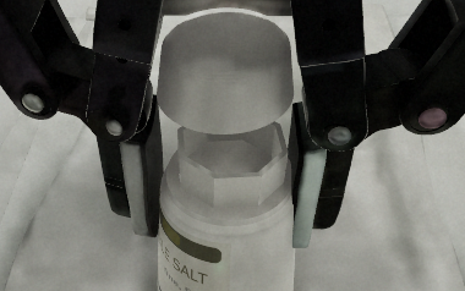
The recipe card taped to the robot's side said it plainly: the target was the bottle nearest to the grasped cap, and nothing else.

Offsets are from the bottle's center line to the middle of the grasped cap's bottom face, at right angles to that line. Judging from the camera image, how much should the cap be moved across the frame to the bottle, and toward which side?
2.3 mm toward the right
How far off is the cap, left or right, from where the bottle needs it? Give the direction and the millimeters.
2.3 mm left
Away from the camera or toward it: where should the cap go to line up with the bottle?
Toward it
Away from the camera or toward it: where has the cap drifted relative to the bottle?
Away from it
